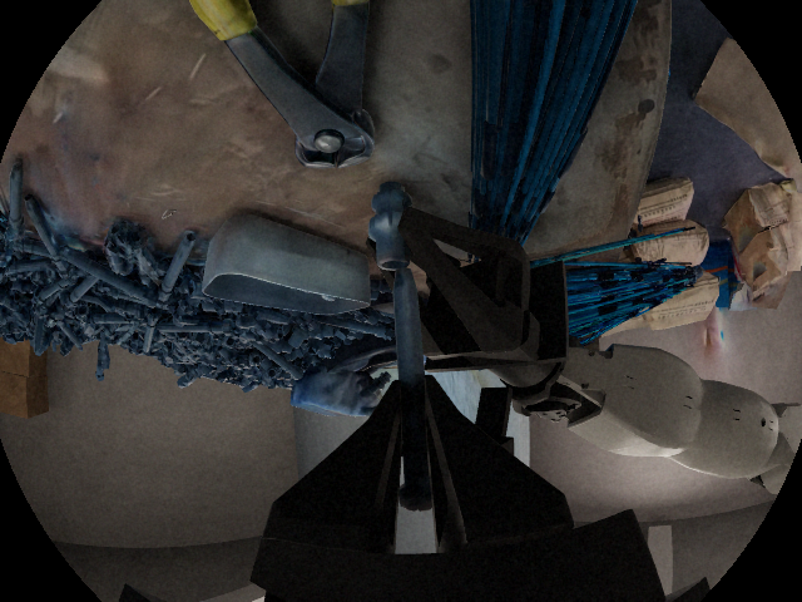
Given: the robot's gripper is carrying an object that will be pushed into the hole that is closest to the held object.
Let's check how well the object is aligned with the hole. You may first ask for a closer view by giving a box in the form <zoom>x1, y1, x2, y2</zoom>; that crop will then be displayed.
<zoom>320, 210, 470, 360</zoom>
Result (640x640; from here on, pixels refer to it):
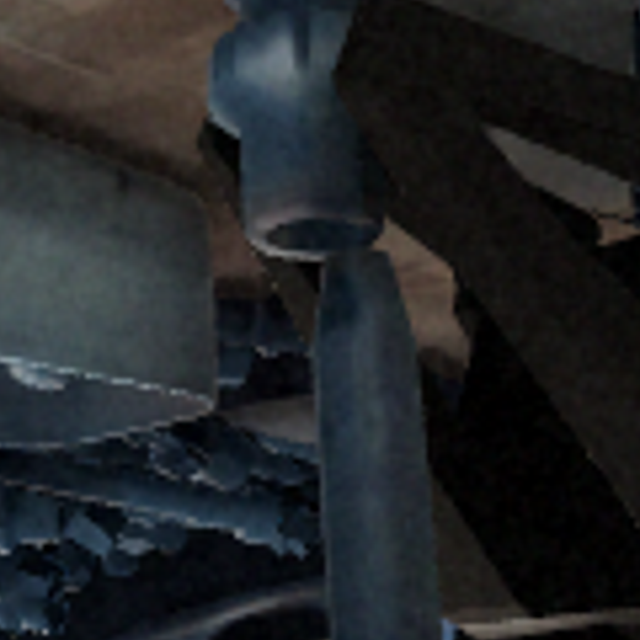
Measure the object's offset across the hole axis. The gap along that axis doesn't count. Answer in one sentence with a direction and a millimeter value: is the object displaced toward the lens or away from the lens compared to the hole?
It is displaced 6 mm toward the lens.
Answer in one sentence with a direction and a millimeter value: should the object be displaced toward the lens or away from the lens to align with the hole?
It should be displaced 6 mm away from the lens.
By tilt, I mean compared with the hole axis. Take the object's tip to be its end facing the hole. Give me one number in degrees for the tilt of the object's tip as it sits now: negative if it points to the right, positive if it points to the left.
+1.6°
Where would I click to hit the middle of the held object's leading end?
(356, 259)
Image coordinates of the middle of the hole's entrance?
(315, 236)
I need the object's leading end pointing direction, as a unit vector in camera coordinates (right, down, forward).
[-0.07, -0.97, 0.25]
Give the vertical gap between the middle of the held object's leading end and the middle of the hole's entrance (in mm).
5
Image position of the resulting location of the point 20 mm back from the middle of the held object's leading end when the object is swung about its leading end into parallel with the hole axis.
(366, 454)
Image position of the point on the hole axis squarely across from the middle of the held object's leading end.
(316, 280)
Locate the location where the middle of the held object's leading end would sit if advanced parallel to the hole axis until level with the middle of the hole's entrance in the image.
(354, 213)
